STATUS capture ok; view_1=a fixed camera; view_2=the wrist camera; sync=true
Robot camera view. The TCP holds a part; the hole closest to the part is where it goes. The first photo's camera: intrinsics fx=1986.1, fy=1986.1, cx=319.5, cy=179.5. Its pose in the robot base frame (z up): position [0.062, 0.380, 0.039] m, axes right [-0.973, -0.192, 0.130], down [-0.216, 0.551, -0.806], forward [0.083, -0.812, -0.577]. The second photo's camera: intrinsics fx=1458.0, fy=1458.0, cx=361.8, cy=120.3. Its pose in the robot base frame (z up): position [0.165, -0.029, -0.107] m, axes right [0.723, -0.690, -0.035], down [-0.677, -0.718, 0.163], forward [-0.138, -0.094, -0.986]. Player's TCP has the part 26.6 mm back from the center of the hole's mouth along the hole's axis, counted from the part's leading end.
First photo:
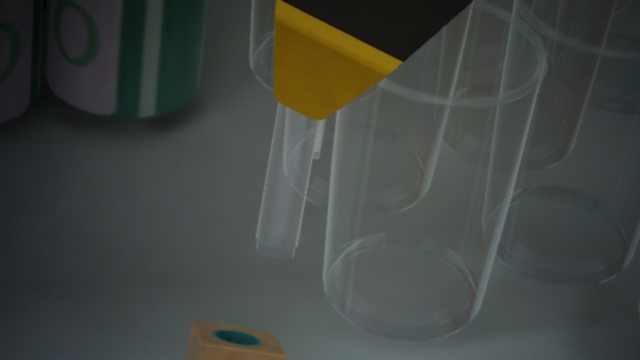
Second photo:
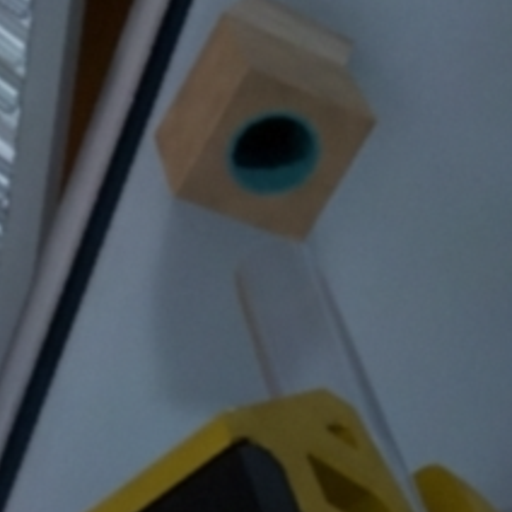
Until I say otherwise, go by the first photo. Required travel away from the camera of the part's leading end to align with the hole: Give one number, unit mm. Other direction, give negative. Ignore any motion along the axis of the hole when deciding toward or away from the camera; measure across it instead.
2
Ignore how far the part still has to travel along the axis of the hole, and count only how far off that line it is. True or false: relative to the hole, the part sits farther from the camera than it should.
False
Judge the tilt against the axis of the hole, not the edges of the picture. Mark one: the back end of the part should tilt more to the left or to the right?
right
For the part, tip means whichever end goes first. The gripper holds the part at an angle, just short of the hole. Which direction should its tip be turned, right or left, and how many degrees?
Left, 2 degrees
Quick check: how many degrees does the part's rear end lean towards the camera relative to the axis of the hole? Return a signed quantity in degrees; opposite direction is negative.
4
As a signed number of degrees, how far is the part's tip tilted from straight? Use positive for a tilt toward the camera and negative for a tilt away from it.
-4°
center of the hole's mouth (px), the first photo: (237, 337)
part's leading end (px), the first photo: (274, 252)
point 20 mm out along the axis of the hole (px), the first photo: (250, 269)
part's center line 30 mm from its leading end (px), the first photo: (292, 148)
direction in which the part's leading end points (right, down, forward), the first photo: [-0.17, 0.96, 0.24]
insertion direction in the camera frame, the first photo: [-0.20, 0.96, 0.18]
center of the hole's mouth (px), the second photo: (273, 153)
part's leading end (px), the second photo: (275, 268)
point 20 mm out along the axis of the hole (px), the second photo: (304, 221)
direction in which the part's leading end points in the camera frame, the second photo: [-0.23, -0.40, 0.89]
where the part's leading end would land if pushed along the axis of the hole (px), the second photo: (237, 172)
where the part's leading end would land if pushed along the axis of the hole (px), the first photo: (256, 343)
